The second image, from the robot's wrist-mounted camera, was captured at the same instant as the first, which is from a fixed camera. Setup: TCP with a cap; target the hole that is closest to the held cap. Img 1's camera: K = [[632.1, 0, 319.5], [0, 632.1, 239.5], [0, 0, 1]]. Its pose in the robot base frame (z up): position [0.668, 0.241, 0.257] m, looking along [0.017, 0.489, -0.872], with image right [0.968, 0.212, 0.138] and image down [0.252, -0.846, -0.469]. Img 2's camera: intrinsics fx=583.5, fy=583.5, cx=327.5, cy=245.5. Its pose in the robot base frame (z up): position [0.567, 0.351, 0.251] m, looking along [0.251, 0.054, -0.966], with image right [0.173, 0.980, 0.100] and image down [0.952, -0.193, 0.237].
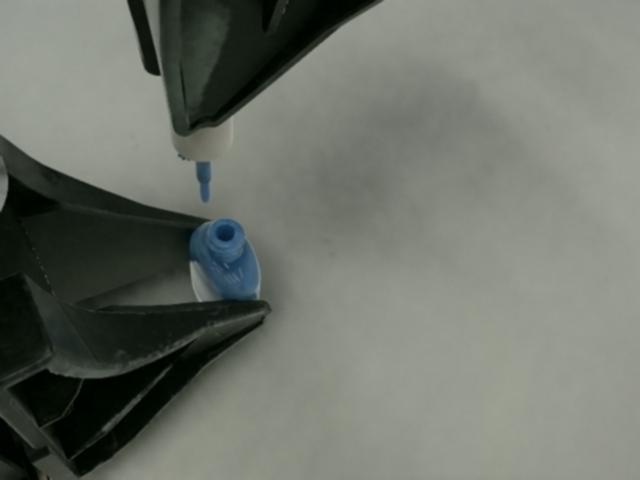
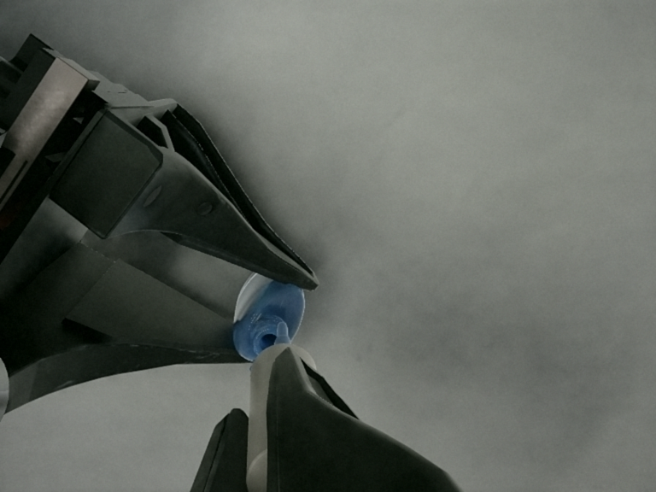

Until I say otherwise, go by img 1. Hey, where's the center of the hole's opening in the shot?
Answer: (225, 232)
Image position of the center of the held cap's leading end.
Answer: (205, 201)
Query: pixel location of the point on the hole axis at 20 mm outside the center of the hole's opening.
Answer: (225, 200)
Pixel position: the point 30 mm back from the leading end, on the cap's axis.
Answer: (202, 146)
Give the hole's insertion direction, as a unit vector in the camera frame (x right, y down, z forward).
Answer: [-0.14, 0.47, 0.87]
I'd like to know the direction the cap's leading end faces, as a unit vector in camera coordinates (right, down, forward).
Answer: [-0.13, 0.46, 0.88]
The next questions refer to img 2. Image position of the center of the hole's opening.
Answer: (269, 343)
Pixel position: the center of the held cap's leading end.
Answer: (282, 324)
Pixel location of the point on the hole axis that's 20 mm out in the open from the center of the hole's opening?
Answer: (269, 370)
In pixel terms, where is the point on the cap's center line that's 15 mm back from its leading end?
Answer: (282, 343)
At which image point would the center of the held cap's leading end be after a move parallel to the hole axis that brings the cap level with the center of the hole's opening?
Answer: (281, 316)
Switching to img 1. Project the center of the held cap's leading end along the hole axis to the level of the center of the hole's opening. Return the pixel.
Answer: (205, 212)
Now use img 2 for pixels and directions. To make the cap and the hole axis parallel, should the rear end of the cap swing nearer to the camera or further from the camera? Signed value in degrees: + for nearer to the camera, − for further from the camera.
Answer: -0.2
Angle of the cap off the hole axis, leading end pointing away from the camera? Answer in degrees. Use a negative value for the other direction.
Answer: 0.2
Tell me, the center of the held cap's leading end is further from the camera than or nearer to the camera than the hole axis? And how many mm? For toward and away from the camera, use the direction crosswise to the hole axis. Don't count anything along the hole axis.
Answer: Nearer, 9.0 mm
